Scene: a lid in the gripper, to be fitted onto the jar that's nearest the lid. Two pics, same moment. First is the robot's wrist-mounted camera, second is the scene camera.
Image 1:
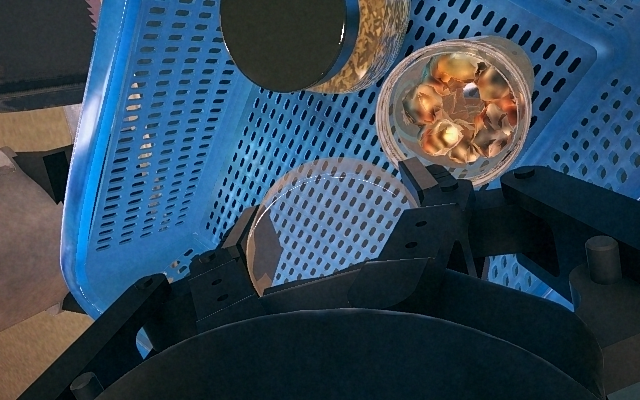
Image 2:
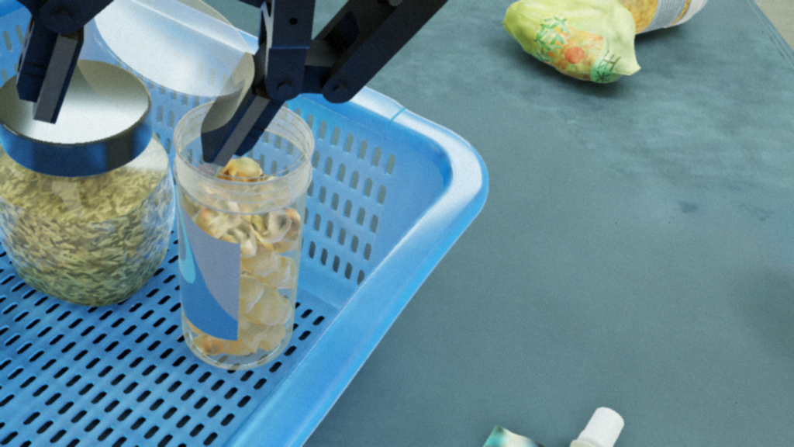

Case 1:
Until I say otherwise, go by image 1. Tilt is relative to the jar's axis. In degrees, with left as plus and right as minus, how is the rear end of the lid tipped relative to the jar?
-23°

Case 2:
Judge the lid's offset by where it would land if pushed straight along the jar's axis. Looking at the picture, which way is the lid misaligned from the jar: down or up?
Down

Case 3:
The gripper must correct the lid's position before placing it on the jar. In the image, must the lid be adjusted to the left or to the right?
To the right
